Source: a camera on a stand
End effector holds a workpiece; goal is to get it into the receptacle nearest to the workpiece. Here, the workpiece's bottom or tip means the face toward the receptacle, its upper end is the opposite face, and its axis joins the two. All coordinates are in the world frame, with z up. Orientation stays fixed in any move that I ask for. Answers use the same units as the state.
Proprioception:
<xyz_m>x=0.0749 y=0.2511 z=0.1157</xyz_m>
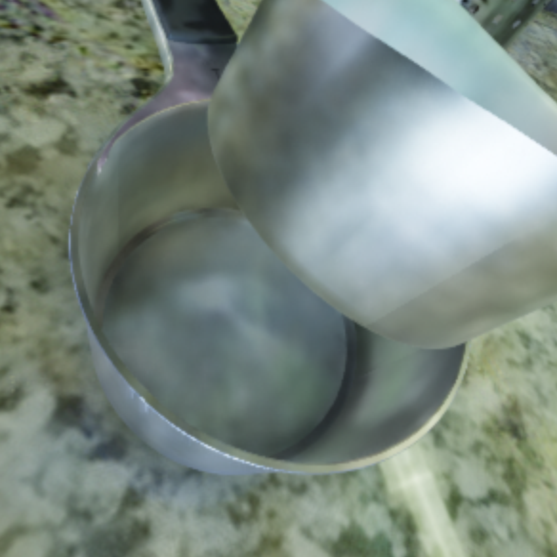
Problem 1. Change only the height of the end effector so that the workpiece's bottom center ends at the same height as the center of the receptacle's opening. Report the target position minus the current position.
x=0.0000 y=0.0000 z=-0.0122
